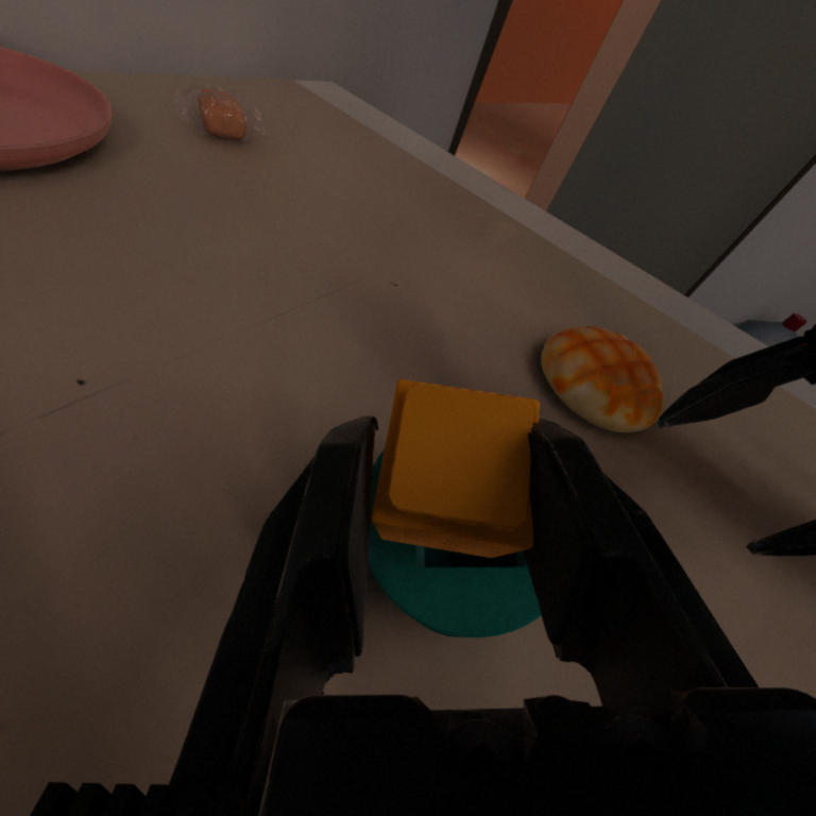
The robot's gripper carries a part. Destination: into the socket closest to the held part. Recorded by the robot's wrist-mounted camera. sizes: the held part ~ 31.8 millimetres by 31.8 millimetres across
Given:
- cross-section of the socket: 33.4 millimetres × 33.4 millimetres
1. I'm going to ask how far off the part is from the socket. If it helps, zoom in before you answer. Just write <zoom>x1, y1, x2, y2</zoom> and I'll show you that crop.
<zoom>320, 350, 600, 630</zoom>
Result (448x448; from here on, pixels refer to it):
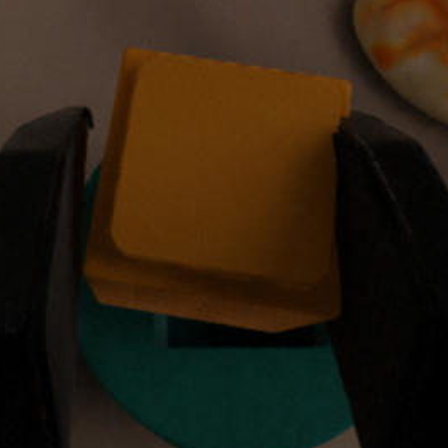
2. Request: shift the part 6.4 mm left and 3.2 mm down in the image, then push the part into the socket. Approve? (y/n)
No. That move goes the wrong way. Swing the part's rear end 9 degrees left, pivoting on its leading end. Twist it 9 degrees counterclockwise, as seen from its rear end. Move the part 6.4 mm right and 3.2 mm down in the image. Then push it straight in.
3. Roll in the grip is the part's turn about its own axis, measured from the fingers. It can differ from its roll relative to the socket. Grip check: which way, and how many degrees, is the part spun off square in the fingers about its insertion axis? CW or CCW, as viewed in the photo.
CW 9°
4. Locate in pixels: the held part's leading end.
(198, 227)
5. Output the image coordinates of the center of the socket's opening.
(235, 259)
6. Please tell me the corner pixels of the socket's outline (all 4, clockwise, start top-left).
(153, 181), (311, 176), (329, 347), (153, 347)
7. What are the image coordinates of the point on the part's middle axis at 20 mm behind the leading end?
(209, 203)
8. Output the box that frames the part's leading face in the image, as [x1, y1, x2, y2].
[96, 133, 291, 333]
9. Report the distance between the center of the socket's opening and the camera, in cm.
13.9 cm
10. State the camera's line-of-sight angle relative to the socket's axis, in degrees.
9 degrees
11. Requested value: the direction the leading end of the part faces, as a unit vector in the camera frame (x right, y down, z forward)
[-0.01, 0.38, 0.93]
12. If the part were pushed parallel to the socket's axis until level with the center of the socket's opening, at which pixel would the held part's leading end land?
(202, 243)
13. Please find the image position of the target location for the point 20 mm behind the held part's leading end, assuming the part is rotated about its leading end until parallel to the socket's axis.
(190, 201)
